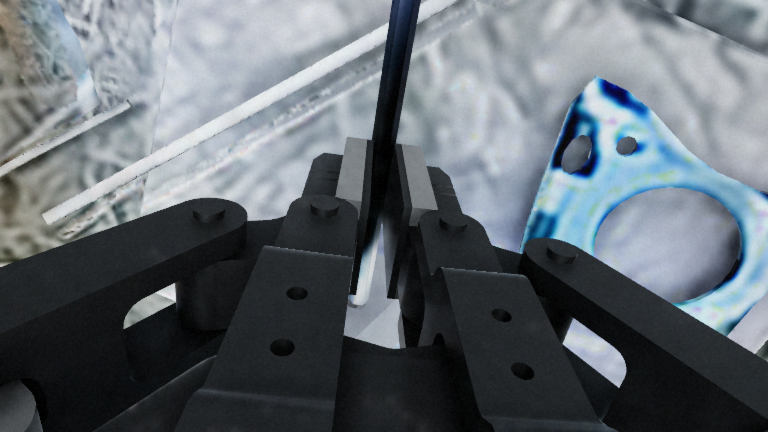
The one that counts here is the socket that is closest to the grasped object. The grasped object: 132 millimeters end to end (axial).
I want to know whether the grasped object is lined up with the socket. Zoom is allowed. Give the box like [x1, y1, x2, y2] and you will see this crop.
[310, 230, 440, 360]
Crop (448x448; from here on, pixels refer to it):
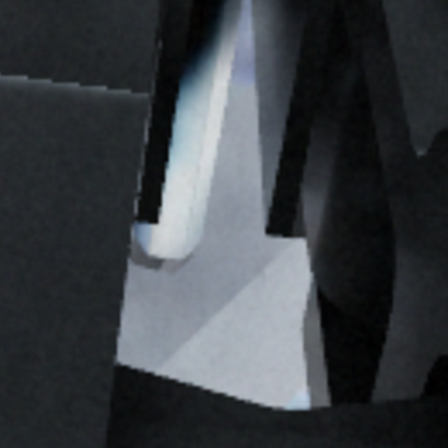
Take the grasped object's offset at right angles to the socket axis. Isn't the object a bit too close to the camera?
Yes
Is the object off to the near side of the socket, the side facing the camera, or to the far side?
near
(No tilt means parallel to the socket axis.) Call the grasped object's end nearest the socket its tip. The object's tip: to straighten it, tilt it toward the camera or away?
Toward, by 5°.
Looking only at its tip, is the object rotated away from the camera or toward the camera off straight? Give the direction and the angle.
Away from the camera, 5°
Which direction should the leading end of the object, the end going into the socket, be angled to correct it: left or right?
left
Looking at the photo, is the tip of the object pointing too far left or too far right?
It's pointing too far right.
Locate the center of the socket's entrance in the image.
(154, 246)
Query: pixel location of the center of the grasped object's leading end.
(166, 237)
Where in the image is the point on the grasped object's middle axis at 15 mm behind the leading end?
(188, 104)
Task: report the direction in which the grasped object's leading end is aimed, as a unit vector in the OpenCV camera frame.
[-0.15, 0.83, 0.55]
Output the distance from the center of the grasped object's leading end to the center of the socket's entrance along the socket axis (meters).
0.0056 m
